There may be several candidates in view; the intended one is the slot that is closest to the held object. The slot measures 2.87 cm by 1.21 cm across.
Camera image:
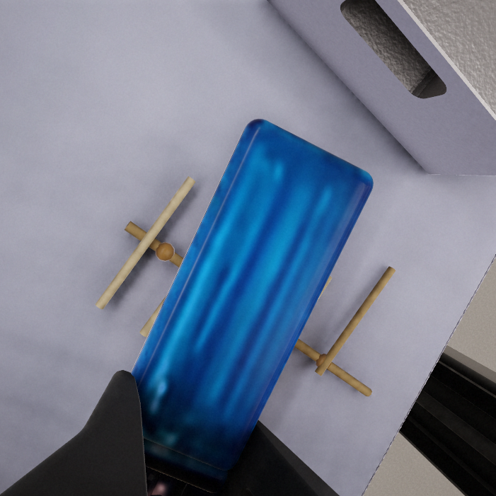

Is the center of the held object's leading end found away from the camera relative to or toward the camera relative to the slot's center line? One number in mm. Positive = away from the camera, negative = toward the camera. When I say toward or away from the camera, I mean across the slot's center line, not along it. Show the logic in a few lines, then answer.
Leading end at (312, 147), slot at (393, 49)
Gap along the axis ≈ 29.5 mm
Pushed straight in, it lands at (408, 28)
Its miss has a component of 25.9 px toward the camera
Scale that way ≈ 2.95 px/mm
Offset = 25.9 / 2.95 = 8.8 mm
Final answer: -8.8

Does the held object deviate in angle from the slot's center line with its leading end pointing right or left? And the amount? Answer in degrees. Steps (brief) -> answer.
Leading end at (312, 147)
50 mm back along its center line: (205, 370)
If it were straight, that would be at (155, 342)
The difference has a component of 57.0 px right
At about 4.87 px/mm, that's 57.0 / 4.87 = 11.7 mm
Its rear end leans asin(11.7 / 50) = 14° that way, so its leading end points left
Final answer: left, 14 deg

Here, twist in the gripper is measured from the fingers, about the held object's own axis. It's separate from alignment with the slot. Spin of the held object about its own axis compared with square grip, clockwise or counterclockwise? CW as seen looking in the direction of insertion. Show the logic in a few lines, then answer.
Across its leading end, its midline runs from (251, 117) to (371, 177)
Square in the fingers, that would run from (253, 115) to (366, 178)
So it's rolled about 9° counterclockwise
Final answer: counterclockwise

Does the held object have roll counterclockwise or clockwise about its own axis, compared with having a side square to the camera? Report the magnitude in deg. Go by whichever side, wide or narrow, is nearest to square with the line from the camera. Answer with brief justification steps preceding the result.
Across its leading end, its midline runs from (251, 117) to (371, 177)
Square to the camera, that would run from (251, 119) to (374, 176)
So it's rolled about 9° clockwise
Final answer: clockwise, 9 deg

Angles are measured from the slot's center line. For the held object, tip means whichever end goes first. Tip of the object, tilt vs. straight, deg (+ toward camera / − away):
2°

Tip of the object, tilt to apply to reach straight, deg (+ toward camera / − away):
-2°

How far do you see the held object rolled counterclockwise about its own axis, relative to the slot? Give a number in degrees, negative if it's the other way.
+11
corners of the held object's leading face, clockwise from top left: (255, 110), (381, 175), (361, 179), (248, 122)
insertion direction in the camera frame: [0.63, -0.78, -0.04]
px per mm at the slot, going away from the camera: 2.7
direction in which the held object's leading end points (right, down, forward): [0.43, -0.90, -0.08]
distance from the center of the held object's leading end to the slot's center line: 8.8 mm
